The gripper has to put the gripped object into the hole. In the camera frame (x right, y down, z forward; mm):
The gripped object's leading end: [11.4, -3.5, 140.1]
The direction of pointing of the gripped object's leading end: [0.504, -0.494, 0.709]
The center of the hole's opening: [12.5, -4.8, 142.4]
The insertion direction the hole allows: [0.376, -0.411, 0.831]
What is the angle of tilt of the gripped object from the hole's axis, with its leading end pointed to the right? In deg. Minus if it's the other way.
8.4
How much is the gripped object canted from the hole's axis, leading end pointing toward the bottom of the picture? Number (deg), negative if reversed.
-7.4
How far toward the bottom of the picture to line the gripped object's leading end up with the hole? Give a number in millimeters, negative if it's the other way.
-0.1
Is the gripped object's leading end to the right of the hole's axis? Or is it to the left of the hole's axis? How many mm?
0.0 mm
